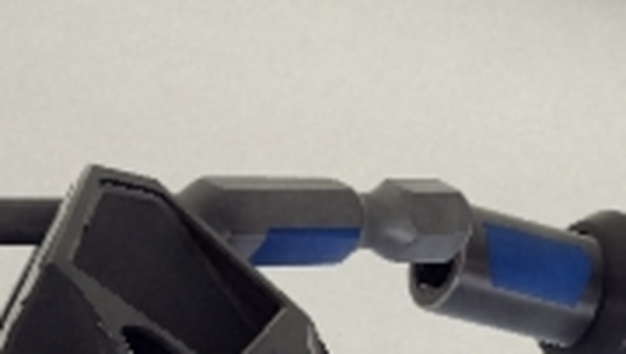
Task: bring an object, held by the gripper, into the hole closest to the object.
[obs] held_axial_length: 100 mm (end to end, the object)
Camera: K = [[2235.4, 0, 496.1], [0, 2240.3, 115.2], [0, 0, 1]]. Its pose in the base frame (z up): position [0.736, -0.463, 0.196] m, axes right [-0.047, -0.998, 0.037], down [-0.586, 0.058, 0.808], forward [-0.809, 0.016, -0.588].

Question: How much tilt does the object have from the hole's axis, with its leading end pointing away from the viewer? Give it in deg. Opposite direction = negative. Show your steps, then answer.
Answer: If it were straight, the object would be seen about 62° from end-on
It's seen about 48° from end-on
Its rear end leans 62 - 48 = 14° toward the viewer, so its leading end points away from the viewer
So: +14
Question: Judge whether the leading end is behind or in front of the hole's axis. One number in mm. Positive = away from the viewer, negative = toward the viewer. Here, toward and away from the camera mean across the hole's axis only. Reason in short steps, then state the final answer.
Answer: Leading end at (451, 220), hole at (435, 254)
Gap along the axis ≈ 3.7 mm
Pushed straight in, it lands at (487, 230)
Its miss has a component of 44.3 px toward the viewer
Scale that way ≈ 5.48 px/mm
Offset = 44.3 / 5.48 = 8.1 mm
So: -8.1
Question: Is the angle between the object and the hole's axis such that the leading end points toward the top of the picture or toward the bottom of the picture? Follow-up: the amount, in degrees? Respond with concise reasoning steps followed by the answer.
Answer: Leading end at (451, 220)
30 mm back along its center line: (156, 221)
If it were straight, that would be at (126, 131)
The difference has a component of 78.3 px toward the bottom of the picture
At about 13.03 px/mm, that's 78.3 / 13.03 = 6.0 mm
Its rear end leans asin(6.0 / 30) = 12° that way, so its leading end points toward the top of the picture
So: 12° up
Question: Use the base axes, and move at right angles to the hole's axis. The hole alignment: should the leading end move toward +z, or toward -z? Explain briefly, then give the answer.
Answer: Move toward the bottom of the picture ≈ 3.2 mm, along [-0.51, 0.31, 0.80]
Move away from the viewer ≈ 8.1 mm, along [-0.64, 0.48, -0.59]
z: 3.2 × 0.8 + 8.1 × -0.59 = -2.2 mm
So: -z
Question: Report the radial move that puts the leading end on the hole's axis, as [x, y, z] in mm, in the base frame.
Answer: [-6.8, 4.9, -2.2]
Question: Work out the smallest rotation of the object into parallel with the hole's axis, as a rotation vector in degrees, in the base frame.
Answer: [-15, 10, 5]
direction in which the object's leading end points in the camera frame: [0.73, 0.03, 0.68]
